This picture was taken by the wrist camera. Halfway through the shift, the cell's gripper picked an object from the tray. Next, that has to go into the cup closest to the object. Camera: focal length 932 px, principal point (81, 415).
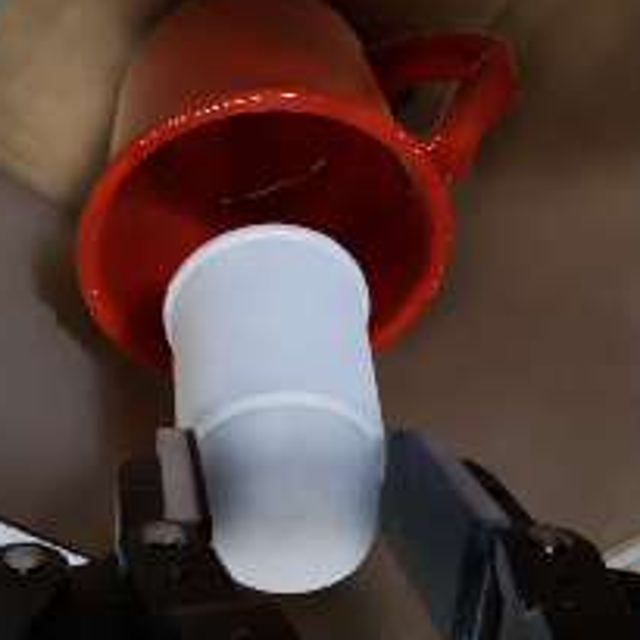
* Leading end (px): (264, 308)
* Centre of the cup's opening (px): (258, 265)
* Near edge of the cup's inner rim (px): (243, 113)
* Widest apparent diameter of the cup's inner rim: 345 px
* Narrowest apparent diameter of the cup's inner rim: 269 px
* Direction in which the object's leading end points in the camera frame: [0.08, -0.67, 0.74]
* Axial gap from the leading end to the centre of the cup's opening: 20.1 mm
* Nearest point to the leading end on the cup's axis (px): (263, 319)
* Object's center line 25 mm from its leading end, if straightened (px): (271, 385)
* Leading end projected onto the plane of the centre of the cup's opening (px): (258, 254)

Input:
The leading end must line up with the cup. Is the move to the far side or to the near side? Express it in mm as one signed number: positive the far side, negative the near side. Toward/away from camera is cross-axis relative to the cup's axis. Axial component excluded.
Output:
3.2

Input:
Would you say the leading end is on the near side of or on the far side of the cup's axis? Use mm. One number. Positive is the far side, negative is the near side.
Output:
-3.2

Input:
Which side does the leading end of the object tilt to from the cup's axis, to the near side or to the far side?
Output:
Far side

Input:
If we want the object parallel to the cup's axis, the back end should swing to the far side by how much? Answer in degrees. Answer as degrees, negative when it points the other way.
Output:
5
